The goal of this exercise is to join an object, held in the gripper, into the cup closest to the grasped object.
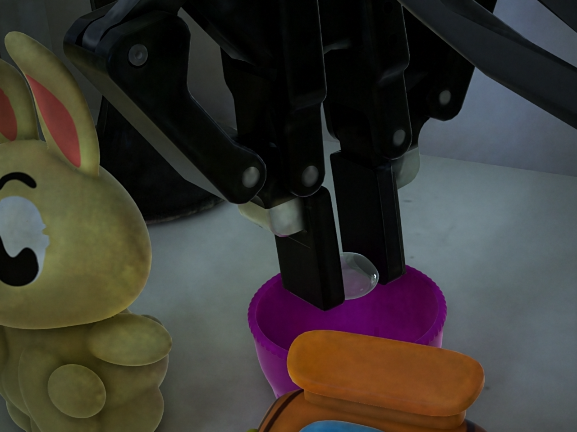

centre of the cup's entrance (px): (346, 305)
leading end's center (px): (346, 283)
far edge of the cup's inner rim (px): (343, 258)
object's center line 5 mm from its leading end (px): (345, 269)
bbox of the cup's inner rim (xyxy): [255, 258, 438, 359]
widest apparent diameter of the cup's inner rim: 183 px
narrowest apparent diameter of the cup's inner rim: 101 px
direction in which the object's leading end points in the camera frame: [0.04, 0.83, 0.56]
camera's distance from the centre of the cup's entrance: 38.0 cm
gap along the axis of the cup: 8.2 mm
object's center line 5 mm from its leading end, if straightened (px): (345, 268)
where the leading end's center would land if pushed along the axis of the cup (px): (347, 306)
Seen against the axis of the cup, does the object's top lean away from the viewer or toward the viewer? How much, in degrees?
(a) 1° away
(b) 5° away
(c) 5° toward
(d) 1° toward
c
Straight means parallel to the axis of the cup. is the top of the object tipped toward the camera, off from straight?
yes
